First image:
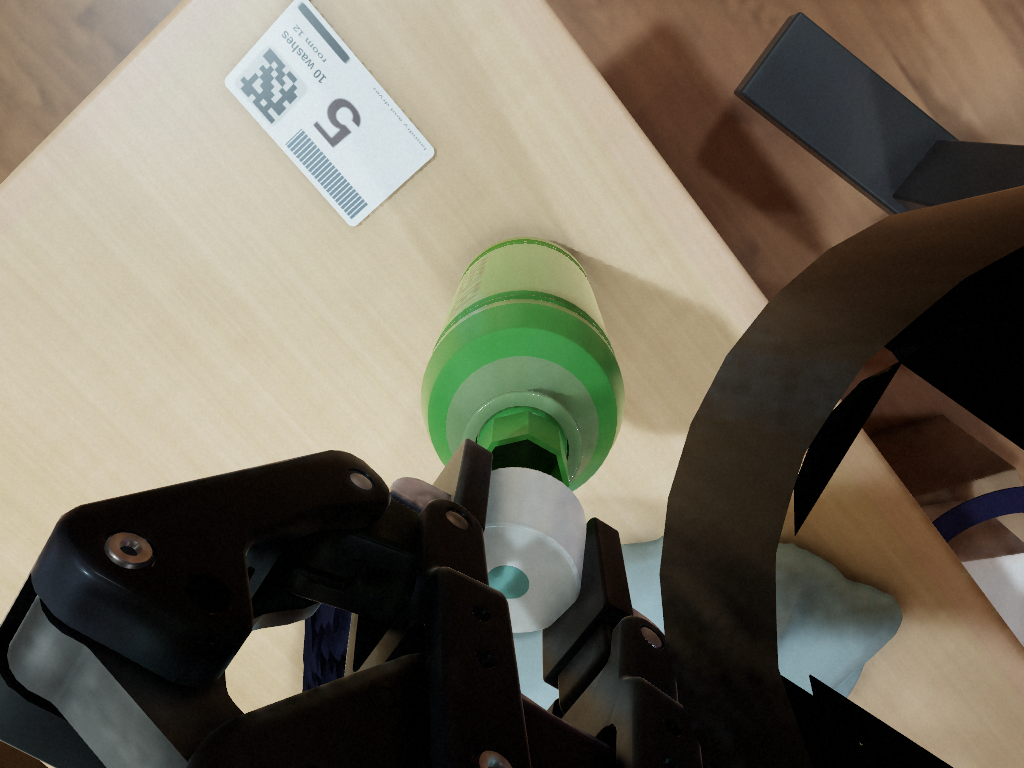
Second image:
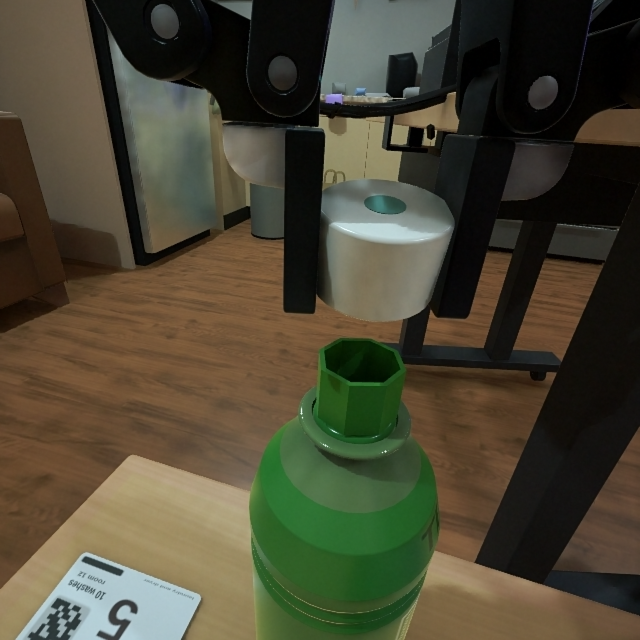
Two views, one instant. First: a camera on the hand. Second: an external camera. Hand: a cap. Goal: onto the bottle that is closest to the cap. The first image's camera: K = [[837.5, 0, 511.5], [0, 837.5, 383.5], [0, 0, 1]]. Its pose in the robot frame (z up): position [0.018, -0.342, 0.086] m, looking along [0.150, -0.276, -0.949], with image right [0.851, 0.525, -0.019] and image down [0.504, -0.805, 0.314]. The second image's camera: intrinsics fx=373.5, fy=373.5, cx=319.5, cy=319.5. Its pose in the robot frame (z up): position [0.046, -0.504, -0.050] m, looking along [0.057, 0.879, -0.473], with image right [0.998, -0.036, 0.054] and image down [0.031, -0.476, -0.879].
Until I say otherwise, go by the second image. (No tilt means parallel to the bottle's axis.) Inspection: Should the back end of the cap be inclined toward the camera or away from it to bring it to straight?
The back end should be inclined 13° away from the camera.
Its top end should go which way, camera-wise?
Away from the camera.
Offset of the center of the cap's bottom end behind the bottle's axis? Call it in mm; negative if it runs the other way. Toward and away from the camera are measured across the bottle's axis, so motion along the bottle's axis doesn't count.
0.3
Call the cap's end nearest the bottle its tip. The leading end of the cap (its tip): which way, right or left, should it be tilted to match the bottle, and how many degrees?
Right, 2°
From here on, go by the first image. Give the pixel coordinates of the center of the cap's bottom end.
(521, 519)
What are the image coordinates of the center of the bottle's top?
(521, 478)
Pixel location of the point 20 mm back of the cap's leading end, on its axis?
(508, 580)
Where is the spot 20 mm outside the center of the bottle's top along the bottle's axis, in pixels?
(520, 515)
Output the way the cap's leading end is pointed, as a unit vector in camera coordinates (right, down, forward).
[0.14, -0.49, 0.86]
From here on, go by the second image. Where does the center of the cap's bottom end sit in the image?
(370, 283)
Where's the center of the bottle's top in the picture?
(361, 359)
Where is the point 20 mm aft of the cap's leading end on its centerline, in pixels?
(384, 207)
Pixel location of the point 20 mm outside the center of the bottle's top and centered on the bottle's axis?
(369, 293)
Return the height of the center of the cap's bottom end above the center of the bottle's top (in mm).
22.7 mm
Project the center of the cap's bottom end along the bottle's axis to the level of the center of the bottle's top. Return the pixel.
(361, 359)
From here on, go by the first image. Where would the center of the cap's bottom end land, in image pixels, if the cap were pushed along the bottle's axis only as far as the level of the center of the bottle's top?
(521, 477)
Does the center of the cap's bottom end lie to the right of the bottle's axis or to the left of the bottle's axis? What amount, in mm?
right, 0.2 mm
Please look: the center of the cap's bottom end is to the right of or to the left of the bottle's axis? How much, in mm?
right, 0.2 mm
